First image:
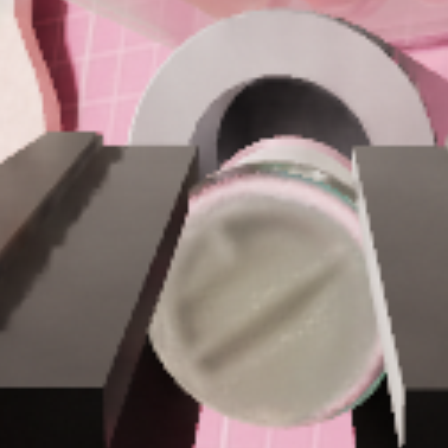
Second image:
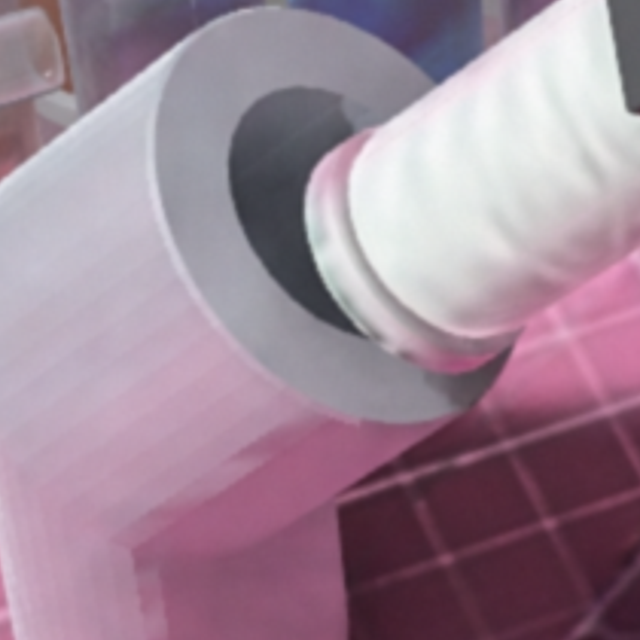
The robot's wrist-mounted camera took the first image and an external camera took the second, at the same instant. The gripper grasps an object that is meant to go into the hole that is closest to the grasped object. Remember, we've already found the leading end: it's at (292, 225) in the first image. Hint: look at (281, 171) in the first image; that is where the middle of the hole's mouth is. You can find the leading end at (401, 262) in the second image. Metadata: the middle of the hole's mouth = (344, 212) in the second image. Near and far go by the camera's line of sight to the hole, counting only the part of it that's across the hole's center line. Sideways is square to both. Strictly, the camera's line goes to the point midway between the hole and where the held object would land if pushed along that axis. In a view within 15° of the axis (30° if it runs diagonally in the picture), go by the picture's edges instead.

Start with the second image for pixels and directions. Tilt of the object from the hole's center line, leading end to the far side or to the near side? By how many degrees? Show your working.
If it were straight, the object would be seen about 46° from end-on
It's seen about 51° from end-on
Its tail end leans 51 - 46 = 5° to the far side, so its leading end points to the near side
Final answer: 5 degrees to the near side
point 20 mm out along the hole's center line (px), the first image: (262, 191)
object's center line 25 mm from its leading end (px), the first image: (283, 244)
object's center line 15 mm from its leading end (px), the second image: (526, 169)
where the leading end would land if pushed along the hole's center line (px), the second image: (376, 280)
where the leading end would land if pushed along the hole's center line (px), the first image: (294, 221)
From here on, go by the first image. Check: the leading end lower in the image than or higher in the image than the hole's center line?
lower
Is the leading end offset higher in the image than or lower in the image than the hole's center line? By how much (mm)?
5.7 mm lower
